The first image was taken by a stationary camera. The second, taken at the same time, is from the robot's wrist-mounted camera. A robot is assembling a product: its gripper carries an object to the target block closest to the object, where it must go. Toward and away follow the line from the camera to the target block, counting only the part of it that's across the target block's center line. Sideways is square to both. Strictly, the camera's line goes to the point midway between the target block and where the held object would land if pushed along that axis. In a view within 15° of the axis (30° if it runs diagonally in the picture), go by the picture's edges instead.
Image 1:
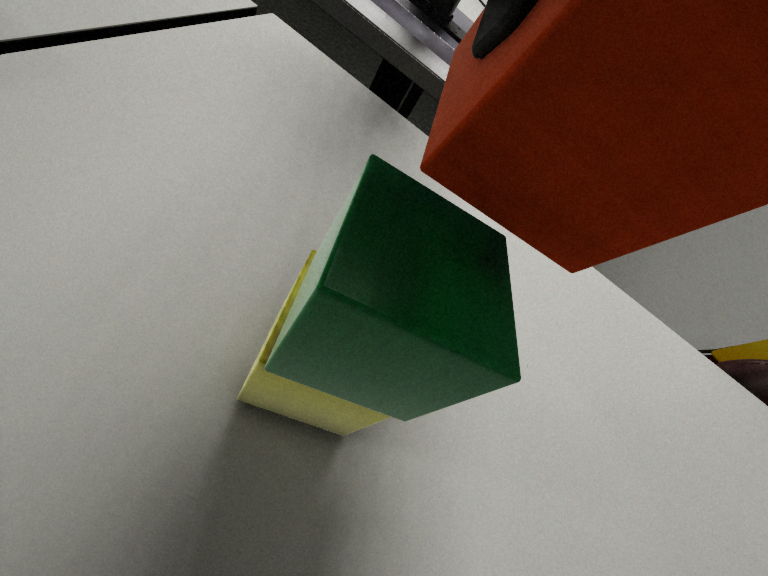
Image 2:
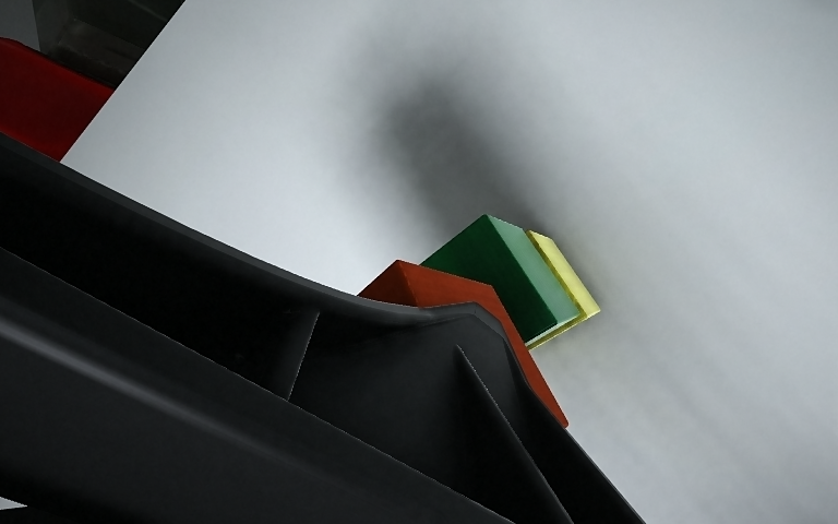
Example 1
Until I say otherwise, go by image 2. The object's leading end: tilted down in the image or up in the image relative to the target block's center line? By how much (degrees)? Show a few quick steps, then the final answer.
Leading end at (470, 384)
10 mm back along its center line: (453, 385)
If it were straight, that would be at (457, 391)
The difference has a component of 6.0 px up in the image
At about 3.21 px/mm, that's 6.0 / 3.21 = 1.9 mm
Its rear end leans asin(1.9 / 10) = 11° that way, so its leading end points down in the image
Answer: Down, 11°

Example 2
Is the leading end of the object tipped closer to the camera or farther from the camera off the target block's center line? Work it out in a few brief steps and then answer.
Leading end at (470, 384)
10 mm back along its center line: (453, 385)
If it were straight, that would be at (457, 391)
The difference has a component of 2.7 px farther from the camera
At about 2.71 px/mm, that's 2.7 / 2.71 = 1.0 mm
Its rear end leans asin(1.0 / 10) = 6° that way, so its leading end points closer to the camera
Answer: Closer

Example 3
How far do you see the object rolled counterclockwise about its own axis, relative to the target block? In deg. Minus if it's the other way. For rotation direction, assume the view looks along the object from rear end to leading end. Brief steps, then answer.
Across its leading end, its midline runs from (441, 322) to (504, 458)
Matched to the target block, that would run from (442, 321) to (503, 459)
So it's rolled about 1° counterclockwise
Answer: 1

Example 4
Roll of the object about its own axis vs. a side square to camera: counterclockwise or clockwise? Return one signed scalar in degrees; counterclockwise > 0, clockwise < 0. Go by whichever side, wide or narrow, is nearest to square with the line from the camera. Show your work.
Across its leading end, its midline runs from (441, 322) to (504, 458)
Square to the camera, that would run from (462, 312) to (479, 463)
So it's rolled about 22° counterclockwise
Answer: 22
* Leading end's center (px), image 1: (509, 159)
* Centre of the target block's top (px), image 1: (439, 254)
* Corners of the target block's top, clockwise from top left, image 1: (371, 150), (507, 235), (524, 383), (315, 287)
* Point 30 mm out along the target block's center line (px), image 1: (539, 159)
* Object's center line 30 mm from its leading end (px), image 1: (634, 59)
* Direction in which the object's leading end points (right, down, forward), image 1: [-0.47, 0.31, 0.83]
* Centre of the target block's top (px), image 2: (467, 300)
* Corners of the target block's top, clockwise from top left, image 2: (394, 282), (484, 211), (559, 323), (451, 387)
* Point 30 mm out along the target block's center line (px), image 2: (431, 304)
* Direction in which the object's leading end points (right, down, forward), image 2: [0.63, 0.18, 0.76]
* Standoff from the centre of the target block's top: 17.9 mm
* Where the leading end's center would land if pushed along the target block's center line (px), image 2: (488, 374)
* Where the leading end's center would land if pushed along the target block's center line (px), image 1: (466, 204)

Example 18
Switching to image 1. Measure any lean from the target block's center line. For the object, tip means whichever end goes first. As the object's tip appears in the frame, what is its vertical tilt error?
Tip tilted up

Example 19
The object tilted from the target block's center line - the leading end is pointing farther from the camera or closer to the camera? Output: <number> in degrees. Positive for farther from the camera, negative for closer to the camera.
9

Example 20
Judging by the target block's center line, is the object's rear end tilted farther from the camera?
No
